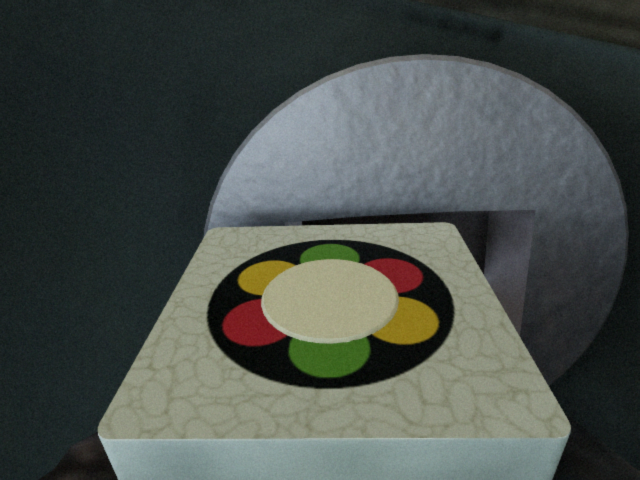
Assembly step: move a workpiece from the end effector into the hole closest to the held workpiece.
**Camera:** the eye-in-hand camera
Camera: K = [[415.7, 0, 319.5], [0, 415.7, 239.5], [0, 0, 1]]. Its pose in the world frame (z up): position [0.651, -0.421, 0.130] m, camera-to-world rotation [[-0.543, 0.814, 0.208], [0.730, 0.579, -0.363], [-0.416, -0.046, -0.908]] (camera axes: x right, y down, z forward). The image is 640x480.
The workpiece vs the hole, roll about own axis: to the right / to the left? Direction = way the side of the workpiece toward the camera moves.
Right

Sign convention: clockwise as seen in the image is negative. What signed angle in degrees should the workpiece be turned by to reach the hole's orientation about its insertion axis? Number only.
2.5

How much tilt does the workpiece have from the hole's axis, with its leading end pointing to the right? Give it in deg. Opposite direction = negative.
-1.2

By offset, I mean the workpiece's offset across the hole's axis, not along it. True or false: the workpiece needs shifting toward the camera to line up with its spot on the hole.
False

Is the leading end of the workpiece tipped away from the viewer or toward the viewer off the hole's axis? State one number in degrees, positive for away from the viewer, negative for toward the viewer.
-6.6

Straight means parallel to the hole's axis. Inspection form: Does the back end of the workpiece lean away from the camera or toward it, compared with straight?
The back end leans 6.6° away from the camera.

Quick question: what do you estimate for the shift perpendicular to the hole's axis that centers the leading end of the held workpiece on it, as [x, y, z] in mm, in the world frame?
[-5.4, 11.1, -5.8]

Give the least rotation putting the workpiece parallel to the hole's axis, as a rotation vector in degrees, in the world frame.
[5, -4, 2]

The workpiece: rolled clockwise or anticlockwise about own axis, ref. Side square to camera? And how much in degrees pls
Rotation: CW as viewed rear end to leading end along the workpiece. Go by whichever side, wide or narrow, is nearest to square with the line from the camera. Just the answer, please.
Anticlockwise, 1.2°

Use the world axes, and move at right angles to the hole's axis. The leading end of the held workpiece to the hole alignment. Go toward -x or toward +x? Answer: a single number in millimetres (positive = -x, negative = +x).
5.4

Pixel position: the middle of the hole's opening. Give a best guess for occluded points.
(406, 281)

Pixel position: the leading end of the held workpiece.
(331, 281)

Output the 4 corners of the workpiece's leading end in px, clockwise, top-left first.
(209, 227), (453, 222), (439, 329), (228, 331)

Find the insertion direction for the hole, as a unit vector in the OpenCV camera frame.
[0.06, -0.38, 0.92]

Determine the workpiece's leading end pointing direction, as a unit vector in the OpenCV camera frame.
[0.02, -0.48, 0.88]

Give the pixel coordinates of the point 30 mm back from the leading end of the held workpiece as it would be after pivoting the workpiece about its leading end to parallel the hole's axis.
(321, 419)
